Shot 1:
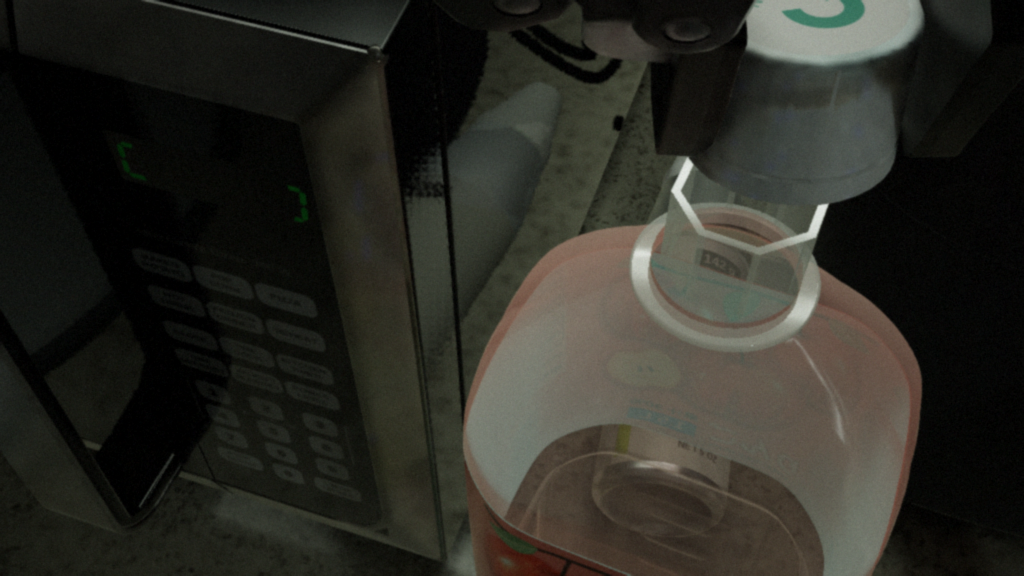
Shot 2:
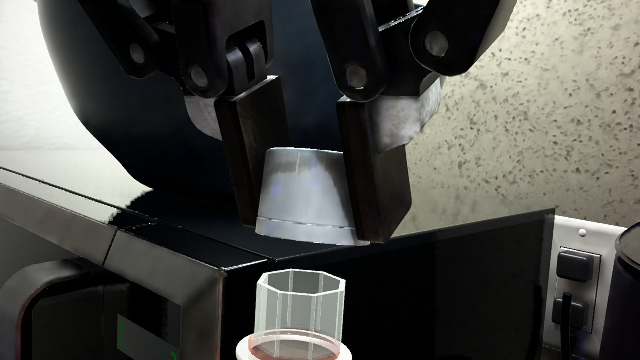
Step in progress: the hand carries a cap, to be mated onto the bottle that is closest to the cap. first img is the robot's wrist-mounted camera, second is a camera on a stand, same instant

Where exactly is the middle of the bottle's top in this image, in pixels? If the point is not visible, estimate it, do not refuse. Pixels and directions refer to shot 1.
[752, 192]
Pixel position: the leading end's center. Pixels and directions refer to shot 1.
[786, 141]
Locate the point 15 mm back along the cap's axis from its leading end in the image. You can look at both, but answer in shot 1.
[801, 54]
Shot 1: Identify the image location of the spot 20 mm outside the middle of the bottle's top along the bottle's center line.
[775, 100]
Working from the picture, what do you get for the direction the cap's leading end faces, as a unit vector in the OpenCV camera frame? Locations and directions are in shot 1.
[0.03, 0.72, 0.70]
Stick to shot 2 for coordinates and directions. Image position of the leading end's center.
[312, 238]
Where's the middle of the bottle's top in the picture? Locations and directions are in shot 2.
[302, 281]
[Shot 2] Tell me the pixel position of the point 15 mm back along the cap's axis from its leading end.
[317, 183]
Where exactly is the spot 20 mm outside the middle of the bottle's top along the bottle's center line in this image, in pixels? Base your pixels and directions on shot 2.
[306, 210]
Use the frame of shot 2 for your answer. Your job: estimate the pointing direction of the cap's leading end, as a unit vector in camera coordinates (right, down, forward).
[-0.10, 0.99, -0.03]
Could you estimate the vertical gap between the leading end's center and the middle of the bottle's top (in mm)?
13 mm
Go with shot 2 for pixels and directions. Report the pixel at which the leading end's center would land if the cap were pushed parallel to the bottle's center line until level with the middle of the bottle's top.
[309, 284]
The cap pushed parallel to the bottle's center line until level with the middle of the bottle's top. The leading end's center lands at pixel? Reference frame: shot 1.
[770, 198]
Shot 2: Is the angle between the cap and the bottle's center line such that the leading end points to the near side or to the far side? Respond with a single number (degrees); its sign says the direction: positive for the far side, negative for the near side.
-9
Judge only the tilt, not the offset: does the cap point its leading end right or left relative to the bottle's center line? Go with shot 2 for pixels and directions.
Left
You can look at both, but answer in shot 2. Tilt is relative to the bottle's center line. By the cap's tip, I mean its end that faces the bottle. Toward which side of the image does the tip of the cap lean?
Left
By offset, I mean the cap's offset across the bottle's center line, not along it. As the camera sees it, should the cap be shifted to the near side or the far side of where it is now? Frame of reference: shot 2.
the far side
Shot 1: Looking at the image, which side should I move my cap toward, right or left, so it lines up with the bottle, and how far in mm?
Left, 3 mm
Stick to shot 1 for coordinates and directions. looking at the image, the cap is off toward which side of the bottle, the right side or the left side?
the right side
